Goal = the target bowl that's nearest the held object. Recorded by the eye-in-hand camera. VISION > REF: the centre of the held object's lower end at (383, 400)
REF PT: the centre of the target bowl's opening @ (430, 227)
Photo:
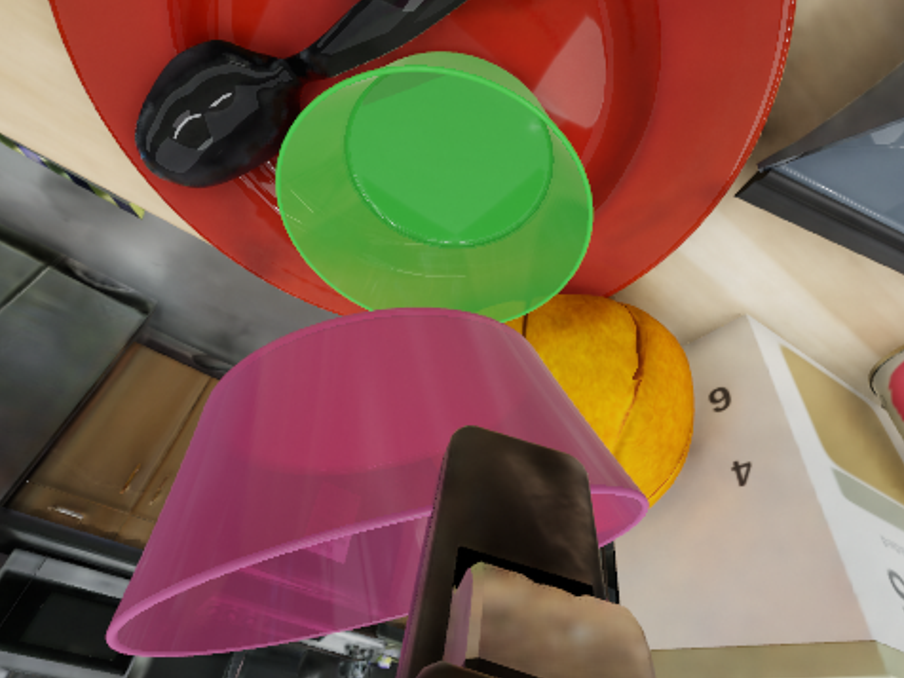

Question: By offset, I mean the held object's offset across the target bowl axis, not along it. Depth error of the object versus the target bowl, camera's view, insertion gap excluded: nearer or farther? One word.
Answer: farther
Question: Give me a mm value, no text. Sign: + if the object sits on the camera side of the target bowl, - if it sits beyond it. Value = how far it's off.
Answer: -15.2
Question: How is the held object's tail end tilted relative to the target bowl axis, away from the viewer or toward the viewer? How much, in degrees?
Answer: 0°
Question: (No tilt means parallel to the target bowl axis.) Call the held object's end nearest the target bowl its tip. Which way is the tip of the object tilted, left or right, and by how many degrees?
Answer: Left, 21 degrees
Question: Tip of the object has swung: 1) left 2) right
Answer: 1
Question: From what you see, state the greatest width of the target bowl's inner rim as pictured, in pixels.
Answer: 312 px
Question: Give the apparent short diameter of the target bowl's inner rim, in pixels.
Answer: 246 px
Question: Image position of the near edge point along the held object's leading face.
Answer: (408, 302)
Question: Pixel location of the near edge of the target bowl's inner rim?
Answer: (469, 79)
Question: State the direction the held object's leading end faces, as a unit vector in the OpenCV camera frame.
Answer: [-0.22, -0.75, 0.63]
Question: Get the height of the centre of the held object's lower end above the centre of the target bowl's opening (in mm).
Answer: 66.8 mm
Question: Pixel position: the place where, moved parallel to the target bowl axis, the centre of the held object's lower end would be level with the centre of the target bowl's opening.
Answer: (421, 255)
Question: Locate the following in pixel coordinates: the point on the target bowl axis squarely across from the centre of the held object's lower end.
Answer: (392, 375)
